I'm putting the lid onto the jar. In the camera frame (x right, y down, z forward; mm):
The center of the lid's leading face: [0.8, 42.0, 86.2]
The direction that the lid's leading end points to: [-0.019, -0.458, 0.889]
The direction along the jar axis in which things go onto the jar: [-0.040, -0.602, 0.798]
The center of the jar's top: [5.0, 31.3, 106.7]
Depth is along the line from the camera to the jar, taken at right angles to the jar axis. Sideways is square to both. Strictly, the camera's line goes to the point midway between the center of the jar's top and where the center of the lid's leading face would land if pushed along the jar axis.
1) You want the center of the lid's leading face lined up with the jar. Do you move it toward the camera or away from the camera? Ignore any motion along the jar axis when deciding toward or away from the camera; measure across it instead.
away
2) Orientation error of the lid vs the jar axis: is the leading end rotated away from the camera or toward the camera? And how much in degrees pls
away, 10°
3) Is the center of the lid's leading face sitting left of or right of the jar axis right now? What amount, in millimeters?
left, 4.9 mm
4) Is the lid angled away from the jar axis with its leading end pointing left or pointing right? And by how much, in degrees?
right, 1°
